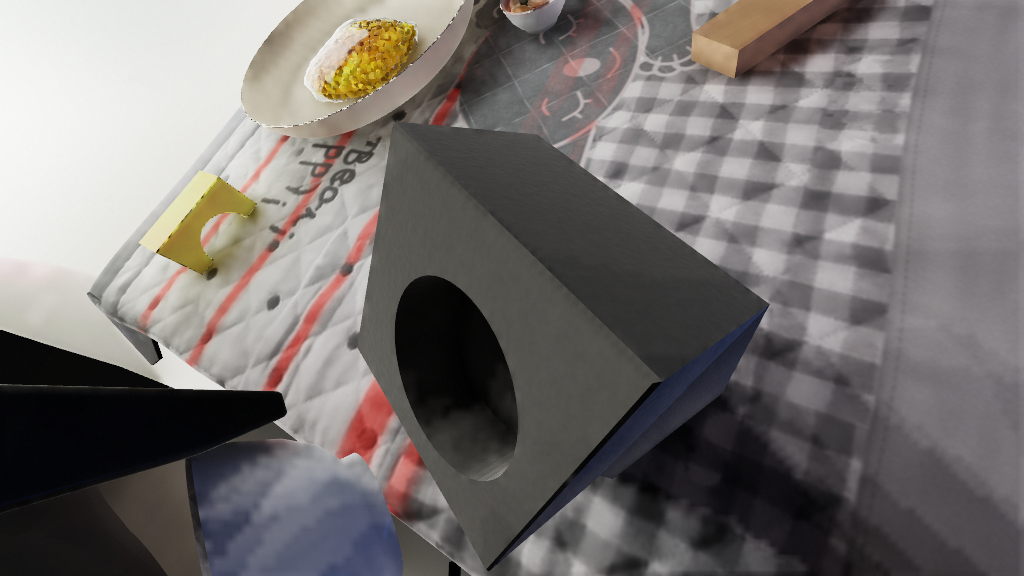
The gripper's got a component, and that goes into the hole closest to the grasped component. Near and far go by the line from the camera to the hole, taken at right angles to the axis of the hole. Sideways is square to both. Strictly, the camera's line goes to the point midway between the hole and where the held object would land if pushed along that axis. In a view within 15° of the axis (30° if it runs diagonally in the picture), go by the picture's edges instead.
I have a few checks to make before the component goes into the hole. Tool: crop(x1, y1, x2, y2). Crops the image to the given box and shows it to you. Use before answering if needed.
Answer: crop(240, 106, 710, 576)
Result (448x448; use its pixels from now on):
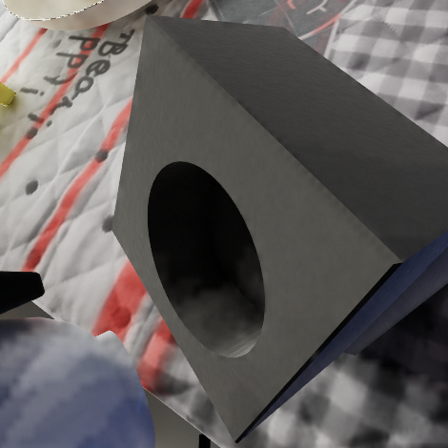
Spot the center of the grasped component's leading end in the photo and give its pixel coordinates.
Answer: (128, 388)
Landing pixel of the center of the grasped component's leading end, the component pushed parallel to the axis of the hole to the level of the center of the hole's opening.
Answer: (218, 335)
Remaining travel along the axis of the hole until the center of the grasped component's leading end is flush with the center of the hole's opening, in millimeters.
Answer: 19.5 mm
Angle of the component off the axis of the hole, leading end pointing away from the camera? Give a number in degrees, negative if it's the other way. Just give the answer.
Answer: -3
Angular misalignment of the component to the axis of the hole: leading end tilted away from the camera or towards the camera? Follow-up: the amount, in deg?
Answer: 3° towards
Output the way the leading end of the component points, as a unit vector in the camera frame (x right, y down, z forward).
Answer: [0.76, -0.21, 0.61]
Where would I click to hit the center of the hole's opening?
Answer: (195, 259)
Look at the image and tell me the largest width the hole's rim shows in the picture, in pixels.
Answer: 205
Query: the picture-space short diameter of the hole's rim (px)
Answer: 100
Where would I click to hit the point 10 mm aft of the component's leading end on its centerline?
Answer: (65, 424)
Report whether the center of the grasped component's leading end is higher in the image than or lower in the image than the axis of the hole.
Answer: Lower
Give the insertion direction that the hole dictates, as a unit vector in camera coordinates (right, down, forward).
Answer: [0.73, -0.19, 0.66]
